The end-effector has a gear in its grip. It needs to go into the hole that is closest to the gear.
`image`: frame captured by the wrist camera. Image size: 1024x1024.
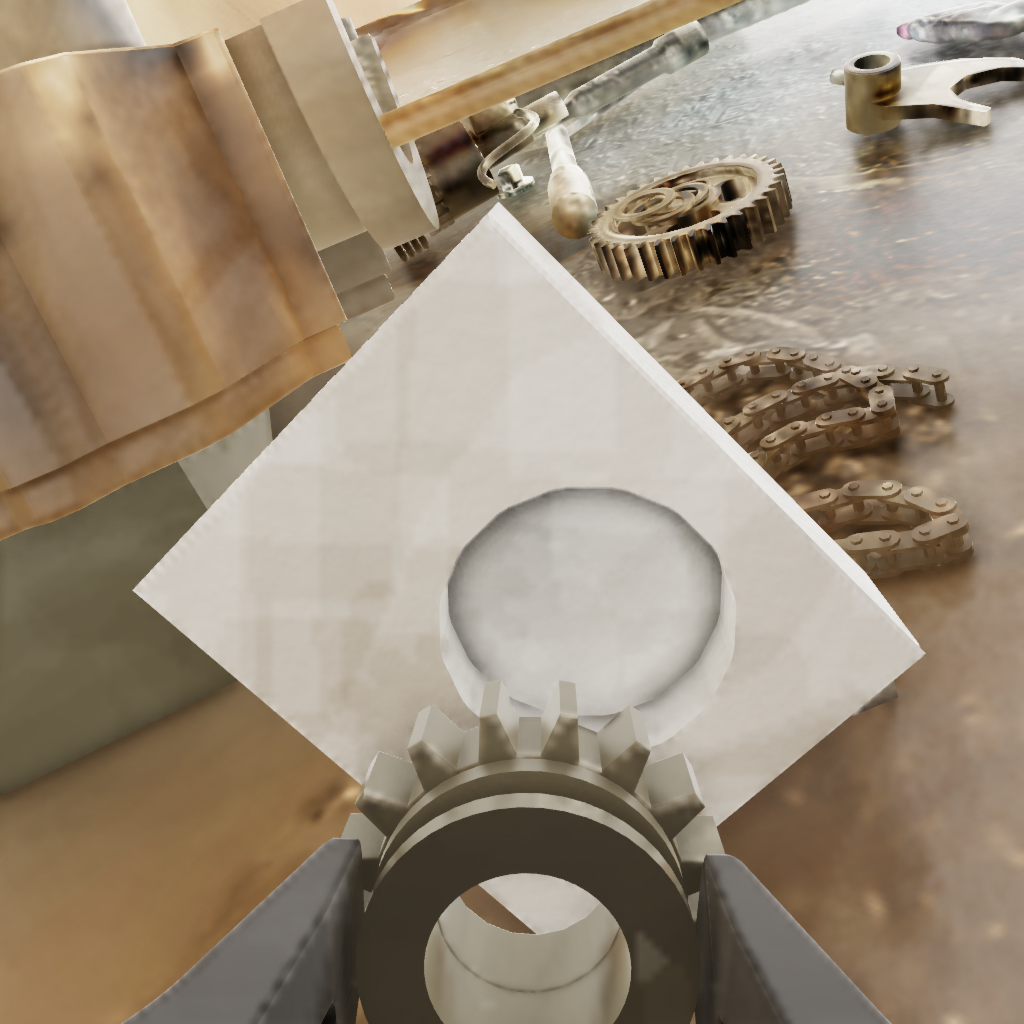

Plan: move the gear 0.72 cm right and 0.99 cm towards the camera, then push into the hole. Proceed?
No. Swing the gear's back end 8° away from the camera, pivoting on its leading end. Then make that move, and guide it straight in.
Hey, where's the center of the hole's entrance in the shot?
[586, 628]
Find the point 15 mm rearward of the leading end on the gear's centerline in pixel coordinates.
[528, 928]
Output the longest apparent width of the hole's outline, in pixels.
299
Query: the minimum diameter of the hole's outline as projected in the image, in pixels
273
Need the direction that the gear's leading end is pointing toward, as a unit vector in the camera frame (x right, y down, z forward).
[0.03, -0.17, 0.99]
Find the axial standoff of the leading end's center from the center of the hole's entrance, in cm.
3.65
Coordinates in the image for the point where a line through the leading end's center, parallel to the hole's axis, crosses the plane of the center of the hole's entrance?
[534, 697]
